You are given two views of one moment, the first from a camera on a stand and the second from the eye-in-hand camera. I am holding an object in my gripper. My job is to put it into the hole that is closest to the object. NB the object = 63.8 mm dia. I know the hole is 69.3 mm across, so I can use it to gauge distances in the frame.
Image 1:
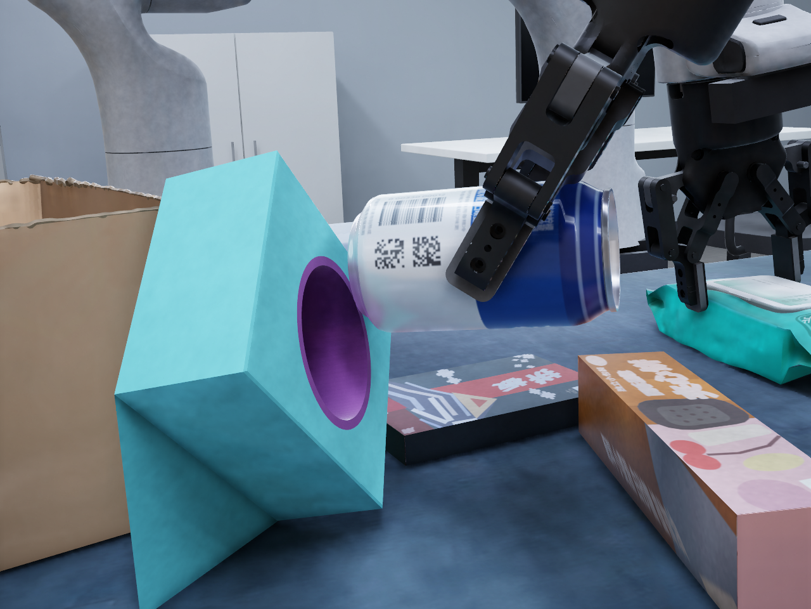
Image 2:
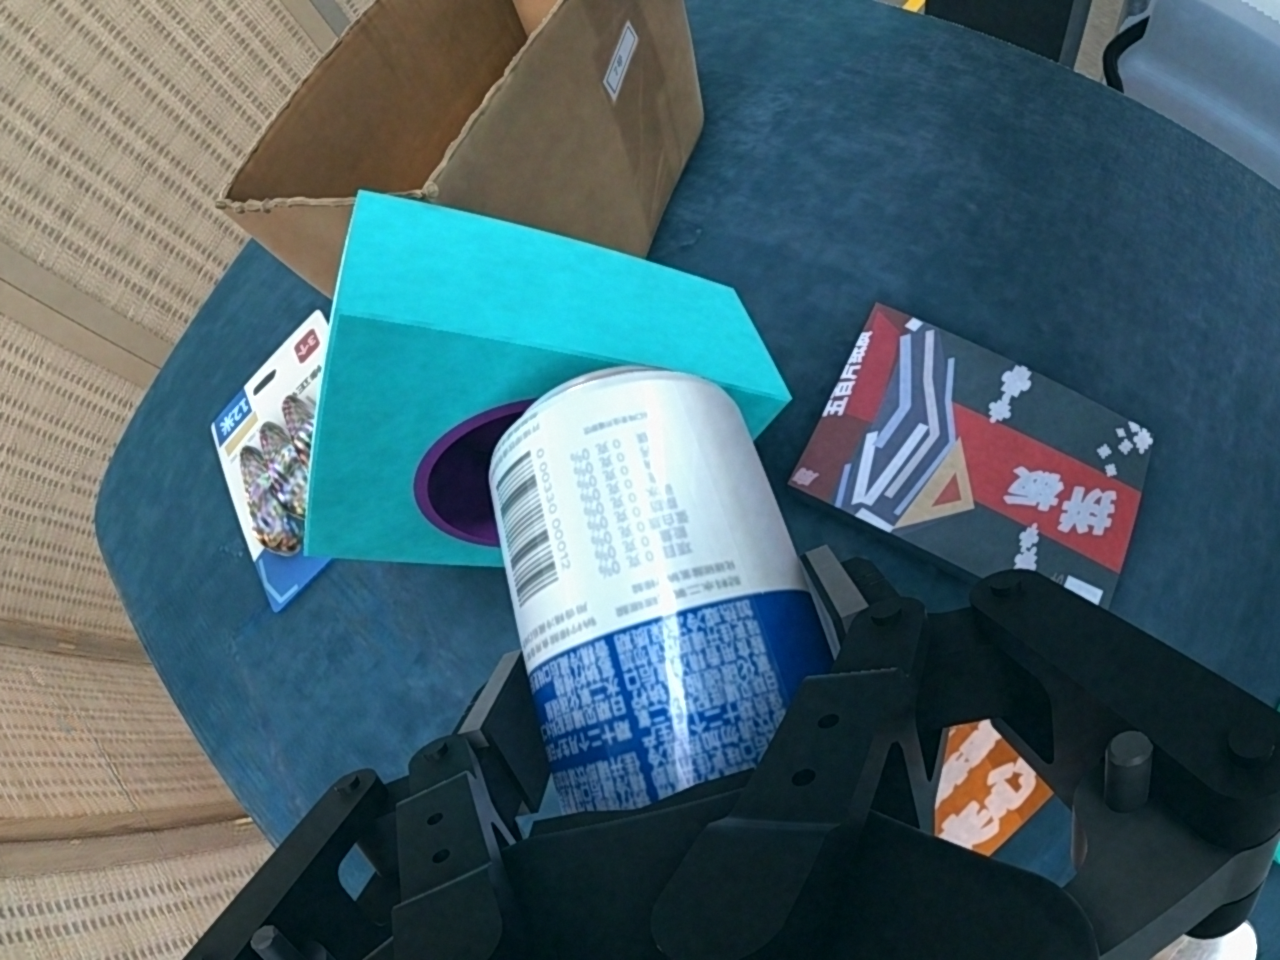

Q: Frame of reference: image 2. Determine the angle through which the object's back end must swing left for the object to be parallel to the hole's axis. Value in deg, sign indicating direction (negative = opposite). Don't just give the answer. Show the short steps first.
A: Leading end at (608, 424)
50 mm back along its center line: (662, 612)
If it were straight, that would be at (658, 604)
The difference has a component of 5.0 px right
At about 4.6 px/mm, that's 5.0 / 4.6 = 1.1 mm
Its back end leans asin(1.1 / 50) = 1° that way, so its leading end points left
Answer: 1
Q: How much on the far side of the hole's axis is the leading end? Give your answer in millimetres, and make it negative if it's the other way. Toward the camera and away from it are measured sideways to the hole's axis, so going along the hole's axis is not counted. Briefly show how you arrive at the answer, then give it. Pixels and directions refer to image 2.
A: Image 2: leading end at (608, 424), hole at (540, 484)
Image 1: leading end at (365, 265), hole at (336, 342)
Let g be the gap along the axis, d the offset away from image 2's camera, and s the offset to the right in image 2
s ≈ 22.1 mm
In image 2 it looks -11.7 mm out along the axis: 0.82 g + 0.57 d - 0.04 s = -11.7
In image 1 it looks -33.0 mm across the axis (down is positive): 1.0 d + 0.07 s = -33.0
Solving: g = 10.8 mm, d = -34.5 mm
Answer: -34.5
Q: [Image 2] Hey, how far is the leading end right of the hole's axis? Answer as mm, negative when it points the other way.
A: 22.1
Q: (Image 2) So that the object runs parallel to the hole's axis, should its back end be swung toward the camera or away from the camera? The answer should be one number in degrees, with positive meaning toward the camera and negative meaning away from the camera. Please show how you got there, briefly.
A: Leading end at (608, 424)
50 mm back along its center line: (662, 612)
If it were straight, that would be at (658, 604)
The difference has a component of 11.1 px away from the camera
At about 1.69 px/mm, that's 11.1 / 1.69 = 6.6 mm
Its back end leans asin(6.6 / 50) = 8° that way, so its leading end points toward the camera
Answer: 8
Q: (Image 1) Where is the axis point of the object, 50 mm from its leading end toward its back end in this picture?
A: (470, 258)
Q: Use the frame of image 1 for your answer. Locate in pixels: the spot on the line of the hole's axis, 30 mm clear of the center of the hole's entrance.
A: (399, 330)
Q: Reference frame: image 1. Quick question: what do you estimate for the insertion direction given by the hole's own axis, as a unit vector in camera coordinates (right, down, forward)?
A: [-0.93, 0.18, 0.31]
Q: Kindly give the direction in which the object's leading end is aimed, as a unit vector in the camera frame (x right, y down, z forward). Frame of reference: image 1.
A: [-0.95, 0.04, 0.30]
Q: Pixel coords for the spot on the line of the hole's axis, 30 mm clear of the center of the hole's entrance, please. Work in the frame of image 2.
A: (556, 570)
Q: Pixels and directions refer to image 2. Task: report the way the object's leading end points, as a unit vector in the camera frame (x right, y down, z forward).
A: [-0.26, -0.87, 0.42]
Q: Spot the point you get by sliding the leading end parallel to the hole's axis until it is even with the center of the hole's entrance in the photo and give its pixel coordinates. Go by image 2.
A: (599, 393)
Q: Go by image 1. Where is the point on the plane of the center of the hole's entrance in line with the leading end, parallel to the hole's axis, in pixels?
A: (344, 269)
